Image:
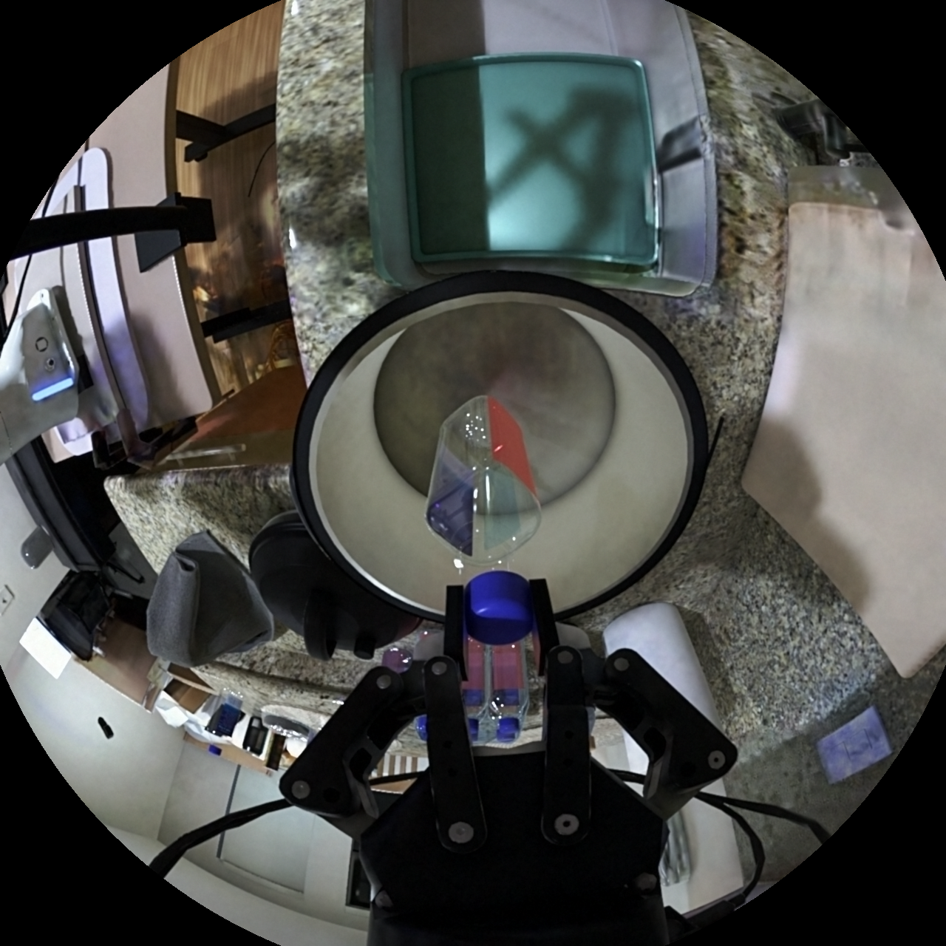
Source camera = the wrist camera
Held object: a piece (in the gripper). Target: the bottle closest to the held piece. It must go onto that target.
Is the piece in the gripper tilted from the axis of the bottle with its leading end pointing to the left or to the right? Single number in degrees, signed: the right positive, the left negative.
0
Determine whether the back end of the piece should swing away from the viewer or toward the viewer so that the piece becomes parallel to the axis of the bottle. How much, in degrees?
6° away
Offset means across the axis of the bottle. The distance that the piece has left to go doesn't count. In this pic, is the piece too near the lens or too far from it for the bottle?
Too near
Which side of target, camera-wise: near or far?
Near.
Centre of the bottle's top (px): [484, 578]
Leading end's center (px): [498, 594]
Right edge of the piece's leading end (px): [532, 593]
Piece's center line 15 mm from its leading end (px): [499, 620]
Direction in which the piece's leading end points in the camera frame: [0.02, -0.46, 0.89]
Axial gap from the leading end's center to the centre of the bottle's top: 16.7 mm
